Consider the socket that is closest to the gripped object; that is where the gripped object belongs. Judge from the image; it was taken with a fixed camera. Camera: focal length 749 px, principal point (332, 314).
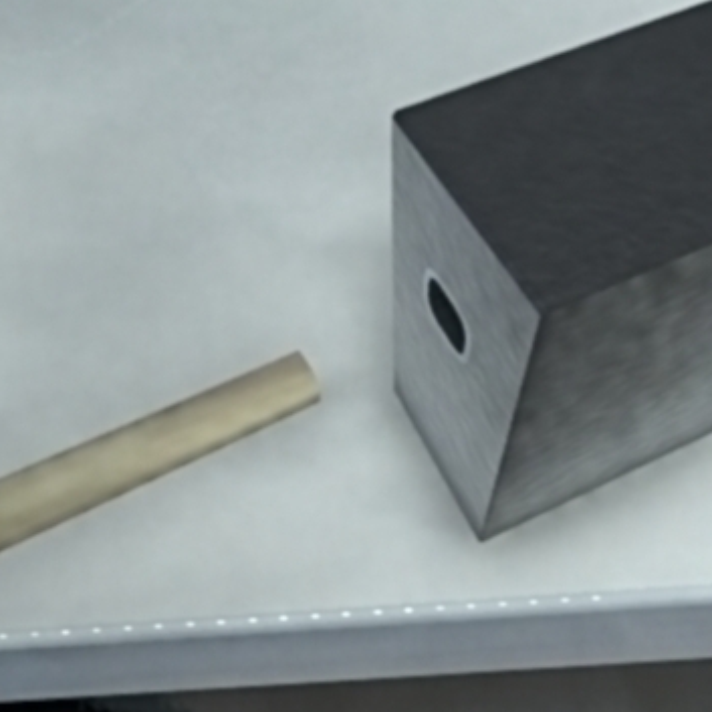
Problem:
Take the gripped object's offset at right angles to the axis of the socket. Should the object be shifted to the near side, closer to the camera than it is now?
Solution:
No

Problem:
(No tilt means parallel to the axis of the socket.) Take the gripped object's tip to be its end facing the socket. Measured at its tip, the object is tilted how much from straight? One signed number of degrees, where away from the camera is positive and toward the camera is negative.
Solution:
+8°

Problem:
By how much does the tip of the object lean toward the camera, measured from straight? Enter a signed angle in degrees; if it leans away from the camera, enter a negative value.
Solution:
-8°

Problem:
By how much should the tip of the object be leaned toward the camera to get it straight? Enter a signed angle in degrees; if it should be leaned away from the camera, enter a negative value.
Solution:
8°
